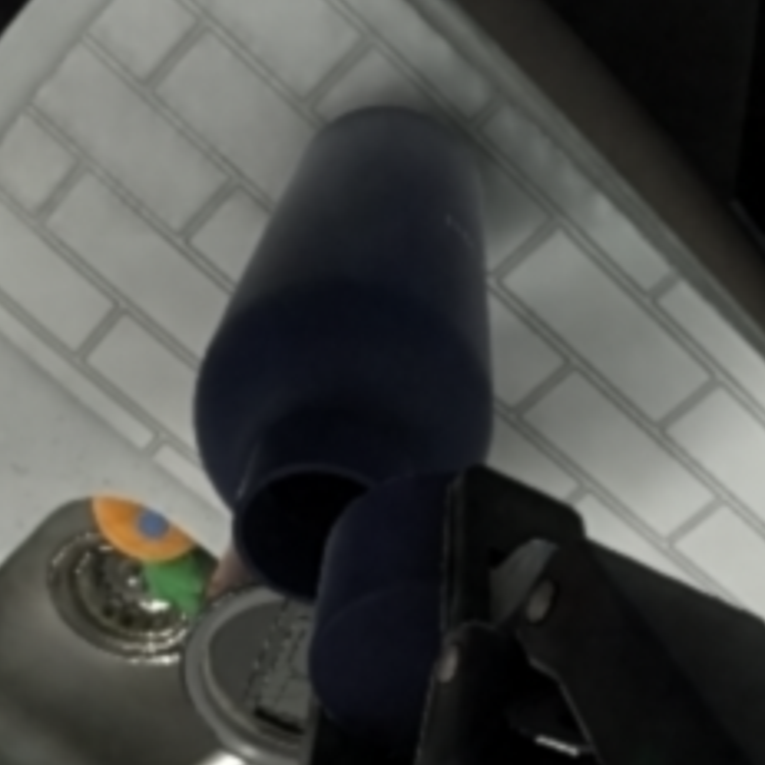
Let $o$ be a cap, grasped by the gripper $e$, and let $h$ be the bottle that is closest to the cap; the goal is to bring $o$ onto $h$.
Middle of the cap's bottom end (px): (448, 565)
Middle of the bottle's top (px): (321, 538)
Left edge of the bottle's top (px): (230, 527)
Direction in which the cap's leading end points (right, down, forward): [-0.03, -0.42, 0.91]
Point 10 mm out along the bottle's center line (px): (315, 569)
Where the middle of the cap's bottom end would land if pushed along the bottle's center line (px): (448, 483)

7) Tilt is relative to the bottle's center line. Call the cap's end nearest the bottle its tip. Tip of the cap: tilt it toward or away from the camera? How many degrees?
Away, 3°

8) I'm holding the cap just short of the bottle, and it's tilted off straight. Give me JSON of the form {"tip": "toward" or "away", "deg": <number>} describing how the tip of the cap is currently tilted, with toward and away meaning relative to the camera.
{"tip": "toward", "deg": 3}

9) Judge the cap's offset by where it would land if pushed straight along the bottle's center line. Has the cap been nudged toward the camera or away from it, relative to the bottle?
Toward it
